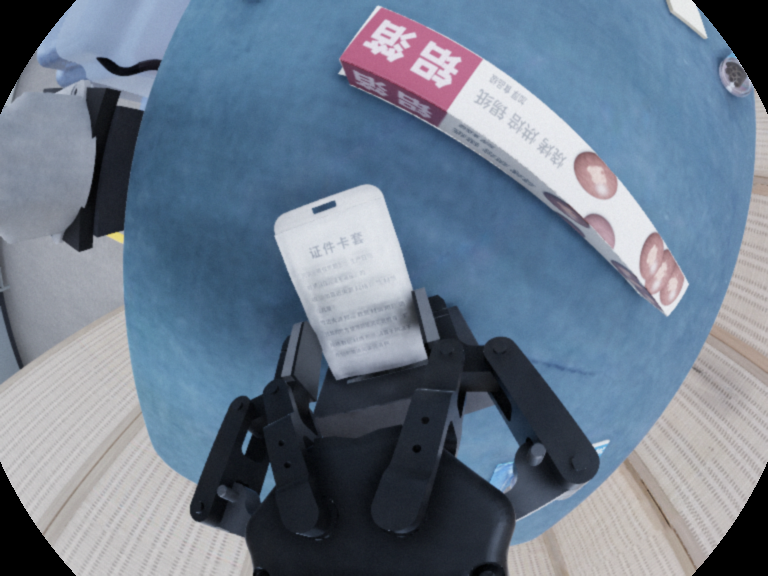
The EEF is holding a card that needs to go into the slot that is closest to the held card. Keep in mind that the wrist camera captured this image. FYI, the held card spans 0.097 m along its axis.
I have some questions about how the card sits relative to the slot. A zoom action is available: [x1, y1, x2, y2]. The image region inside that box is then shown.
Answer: [240, 150, 540, 450]
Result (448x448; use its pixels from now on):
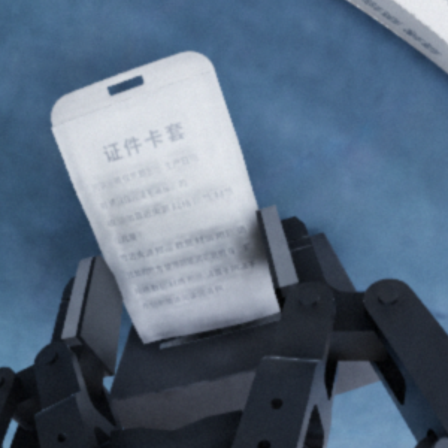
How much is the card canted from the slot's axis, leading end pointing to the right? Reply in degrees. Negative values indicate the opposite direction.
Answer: -1
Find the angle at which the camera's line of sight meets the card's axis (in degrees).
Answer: 58
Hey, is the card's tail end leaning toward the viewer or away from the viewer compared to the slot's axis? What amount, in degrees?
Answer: 1 degree away
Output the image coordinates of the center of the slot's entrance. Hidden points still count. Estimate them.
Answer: (241, 325)
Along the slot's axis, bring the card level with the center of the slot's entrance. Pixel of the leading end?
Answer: (216, 334)
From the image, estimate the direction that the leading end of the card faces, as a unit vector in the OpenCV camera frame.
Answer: [0.31, 0.91, 0.28]
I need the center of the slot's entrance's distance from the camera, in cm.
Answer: 16.6 cm
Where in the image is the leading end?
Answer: (213, 328)
